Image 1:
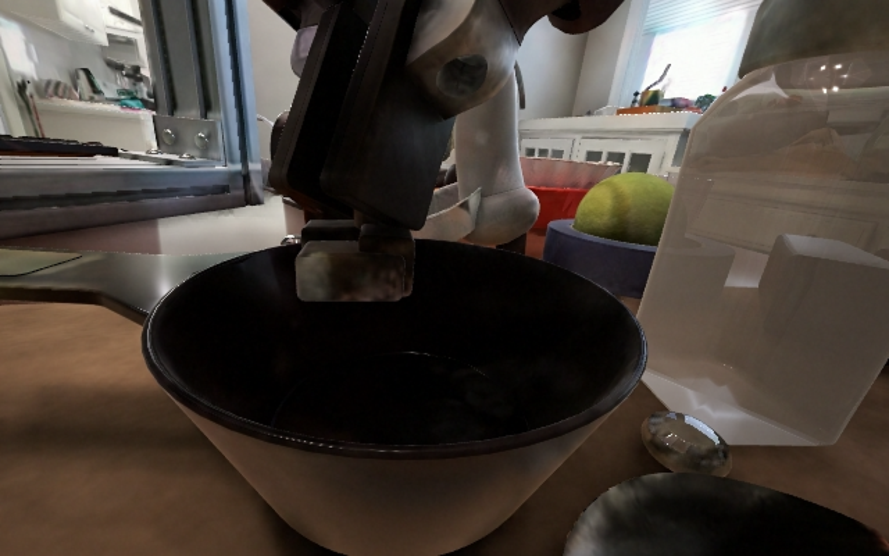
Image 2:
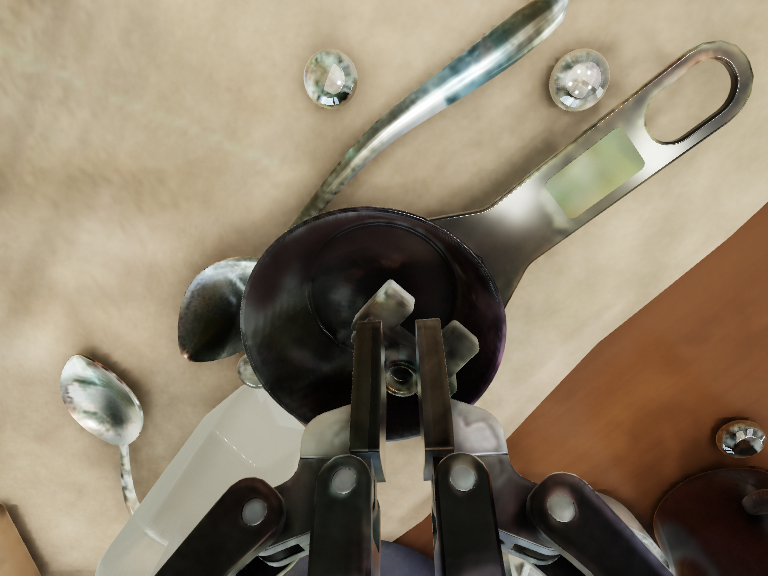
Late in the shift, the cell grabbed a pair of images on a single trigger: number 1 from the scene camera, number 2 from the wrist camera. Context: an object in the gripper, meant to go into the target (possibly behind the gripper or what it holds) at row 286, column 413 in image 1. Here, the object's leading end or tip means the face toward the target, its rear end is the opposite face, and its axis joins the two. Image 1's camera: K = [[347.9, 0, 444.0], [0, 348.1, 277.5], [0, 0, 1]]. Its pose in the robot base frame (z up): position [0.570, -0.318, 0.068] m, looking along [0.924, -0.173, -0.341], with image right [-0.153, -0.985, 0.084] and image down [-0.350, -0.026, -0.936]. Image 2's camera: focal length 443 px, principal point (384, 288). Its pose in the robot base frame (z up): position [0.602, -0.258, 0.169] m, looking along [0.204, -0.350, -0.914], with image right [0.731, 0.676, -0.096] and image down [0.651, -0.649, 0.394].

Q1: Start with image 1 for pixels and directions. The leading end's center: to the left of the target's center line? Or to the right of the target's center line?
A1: Left

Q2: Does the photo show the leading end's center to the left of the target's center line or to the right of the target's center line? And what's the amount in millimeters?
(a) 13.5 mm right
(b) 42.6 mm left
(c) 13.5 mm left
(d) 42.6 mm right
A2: c

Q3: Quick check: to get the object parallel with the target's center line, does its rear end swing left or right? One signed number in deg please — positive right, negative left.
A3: -0.6

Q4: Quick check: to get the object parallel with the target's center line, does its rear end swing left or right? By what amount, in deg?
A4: Left, 0.6 degrees

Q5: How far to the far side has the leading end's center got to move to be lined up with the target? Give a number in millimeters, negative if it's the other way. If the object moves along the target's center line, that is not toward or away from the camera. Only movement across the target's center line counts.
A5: -9.1

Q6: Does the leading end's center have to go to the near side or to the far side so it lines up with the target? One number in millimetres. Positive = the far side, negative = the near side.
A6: -9.1

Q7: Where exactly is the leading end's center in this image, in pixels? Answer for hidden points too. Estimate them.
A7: (353, 268)

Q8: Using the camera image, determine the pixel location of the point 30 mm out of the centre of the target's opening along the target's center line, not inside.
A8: (421, 138)

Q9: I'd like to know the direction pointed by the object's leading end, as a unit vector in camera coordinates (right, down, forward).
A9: [-0.10, 0.93, 0.34]

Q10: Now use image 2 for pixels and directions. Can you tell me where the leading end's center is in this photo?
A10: (418, 332)

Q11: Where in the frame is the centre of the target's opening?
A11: (370, 339)

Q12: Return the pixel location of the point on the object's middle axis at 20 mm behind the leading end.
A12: (415, 365)

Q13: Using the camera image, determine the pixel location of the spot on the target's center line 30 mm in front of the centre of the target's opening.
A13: (357, 393)

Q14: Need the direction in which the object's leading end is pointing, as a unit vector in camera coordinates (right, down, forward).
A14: [0.11, -0.40, 0.91]

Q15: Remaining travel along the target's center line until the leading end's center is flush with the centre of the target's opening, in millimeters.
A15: 0.6 mm

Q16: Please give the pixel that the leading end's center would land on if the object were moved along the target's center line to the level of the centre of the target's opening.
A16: (418, 331)

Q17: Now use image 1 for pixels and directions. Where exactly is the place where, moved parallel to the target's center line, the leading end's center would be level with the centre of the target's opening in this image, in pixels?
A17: (353, 270)
